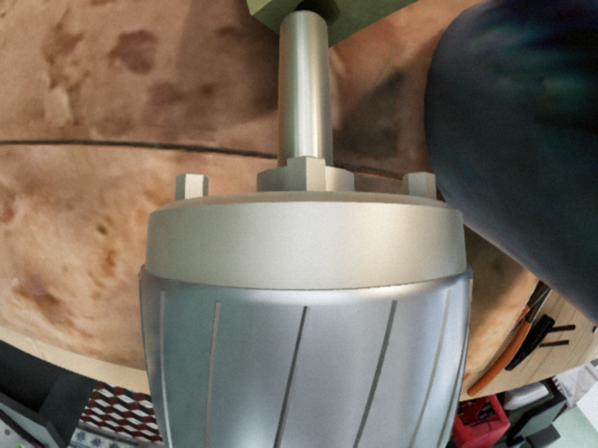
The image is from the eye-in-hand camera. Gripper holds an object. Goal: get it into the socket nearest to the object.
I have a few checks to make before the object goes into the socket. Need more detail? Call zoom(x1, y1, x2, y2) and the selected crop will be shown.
zoom(200, 0, 420, 220)
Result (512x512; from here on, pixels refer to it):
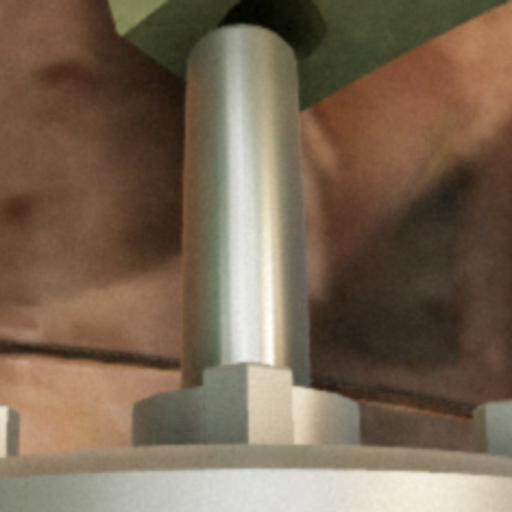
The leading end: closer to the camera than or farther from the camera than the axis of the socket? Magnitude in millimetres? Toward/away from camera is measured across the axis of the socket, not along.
closer, 1.5 mm
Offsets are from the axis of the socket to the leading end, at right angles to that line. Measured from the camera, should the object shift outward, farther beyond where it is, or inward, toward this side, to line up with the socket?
Outward
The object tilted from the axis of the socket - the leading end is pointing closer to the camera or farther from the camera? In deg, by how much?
closer, 4°
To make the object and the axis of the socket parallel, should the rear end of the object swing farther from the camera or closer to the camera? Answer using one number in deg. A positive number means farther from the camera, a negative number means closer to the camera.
-4
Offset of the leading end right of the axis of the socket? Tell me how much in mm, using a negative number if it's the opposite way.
-2.8
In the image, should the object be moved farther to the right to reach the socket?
Yes
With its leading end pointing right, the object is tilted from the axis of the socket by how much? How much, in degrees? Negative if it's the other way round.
16
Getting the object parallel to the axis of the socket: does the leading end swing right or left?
left
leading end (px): (241,53)
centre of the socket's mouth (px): (272,33)
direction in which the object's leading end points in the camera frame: [0.00, -1.00, 0.04]
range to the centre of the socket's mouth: 5.8 cm
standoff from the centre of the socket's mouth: 2.6 mm
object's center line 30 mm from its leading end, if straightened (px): (381,409)
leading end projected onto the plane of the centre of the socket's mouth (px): (232,33)
